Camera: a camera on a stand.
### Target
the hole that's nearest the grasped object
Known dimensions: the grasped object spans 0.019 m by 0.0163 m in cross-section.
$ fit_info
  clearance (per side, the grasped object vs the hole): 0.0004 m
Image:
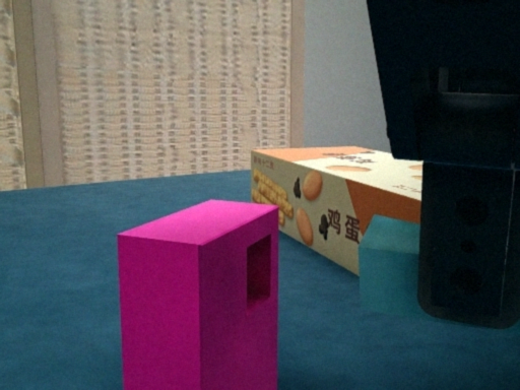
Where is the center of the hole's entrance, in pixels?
x=259, y=273
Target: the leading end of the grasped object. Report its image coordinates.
x=367, y=261
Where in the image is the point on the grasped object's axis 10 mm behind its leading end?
x=406, y=266
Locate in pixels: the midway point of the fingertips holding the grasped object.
x=475, y=266
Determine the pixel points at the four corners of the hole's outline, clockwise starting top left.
x=246, y=247, x=270, y=233, x=270, y=296, x=246, y=316
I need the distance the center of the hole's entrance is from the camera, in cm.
17.6 cm
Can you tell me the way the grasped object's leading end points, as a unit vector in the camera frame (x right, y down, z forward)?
[-0.91, -0.09, 0.40]
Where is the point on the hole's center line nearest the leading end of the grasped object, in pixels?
x=369, y=288
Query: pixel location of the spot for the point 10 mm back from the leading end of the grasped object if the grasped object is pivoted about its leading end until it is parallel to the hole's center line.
x=406, y=266
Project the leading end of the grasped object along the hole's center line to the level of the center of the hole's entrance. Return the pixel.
x=253, y=247
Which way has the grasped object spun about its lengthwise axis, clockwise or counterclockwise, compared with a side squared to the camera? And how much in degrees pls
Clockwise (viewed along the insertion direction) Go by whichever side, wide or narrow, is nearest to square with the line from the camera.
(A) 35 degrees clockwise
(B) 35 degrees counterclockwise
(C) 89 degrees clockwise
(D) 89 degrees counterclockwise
B
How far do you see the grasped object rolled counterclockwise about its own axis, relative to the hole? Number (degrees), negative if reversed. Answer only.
18
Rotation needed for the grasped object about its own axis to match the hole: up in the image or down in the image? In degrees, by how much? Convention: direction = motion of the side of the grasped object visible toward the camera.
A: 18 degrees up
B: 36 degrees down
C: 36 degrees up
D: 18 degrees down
A
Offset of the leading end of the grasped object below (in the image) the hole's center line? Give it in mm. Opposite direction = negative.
-7.1
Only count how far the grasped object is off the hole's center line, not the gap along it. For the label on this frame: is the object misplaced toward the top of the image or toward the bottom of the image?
Top
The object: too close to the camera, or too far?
Too close
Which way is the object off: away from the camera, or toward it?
toward
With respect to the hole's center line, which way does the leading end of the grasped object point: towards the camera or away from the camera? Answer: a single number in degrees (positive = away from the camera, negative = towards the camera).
0
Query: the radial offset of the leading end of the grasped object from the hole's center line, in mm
9.6 mm
